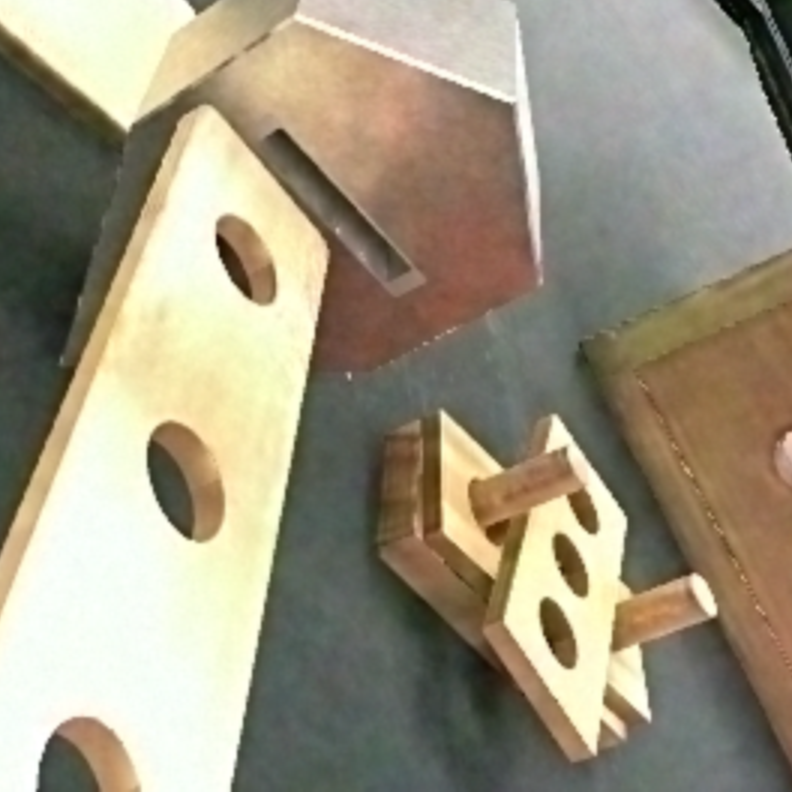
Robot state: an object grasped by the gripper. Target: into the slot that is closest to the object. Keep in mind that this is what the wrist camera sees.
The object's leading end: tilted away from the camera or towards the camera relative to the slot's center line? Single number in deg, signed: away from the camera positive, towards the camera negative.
3

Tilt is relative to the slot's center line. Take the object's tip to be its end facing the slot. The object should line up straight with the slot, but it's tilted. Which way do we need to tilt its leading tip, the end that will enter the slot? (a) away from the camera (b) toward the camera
b

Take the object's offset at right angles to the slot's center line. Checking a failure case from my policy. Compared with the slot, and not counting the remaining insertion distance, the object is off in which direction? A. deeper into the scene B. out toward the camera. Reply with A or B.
B

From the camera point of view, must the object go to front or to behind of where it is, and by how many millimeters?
To behind, 3.2 mm

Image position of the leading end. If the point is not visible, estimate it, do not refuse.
(257, 179)

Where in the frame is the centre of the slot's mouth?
(334, 207)

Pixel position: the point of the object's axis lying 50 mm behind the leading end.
(184, 432)

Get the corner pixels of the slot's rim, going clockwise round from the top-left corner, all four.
(254, 143), (281, 126), (413, 269), (385, 284)

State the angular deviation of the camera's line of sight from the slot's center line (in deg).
38 degrees

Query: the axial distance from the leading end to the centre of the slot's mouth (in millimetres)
2.3 mm

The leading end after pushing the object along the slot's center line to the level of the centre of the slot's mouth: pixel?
(260, 169)

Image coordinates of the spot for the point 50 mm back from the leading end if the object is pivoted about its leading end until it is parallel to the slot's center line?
(180, 449)
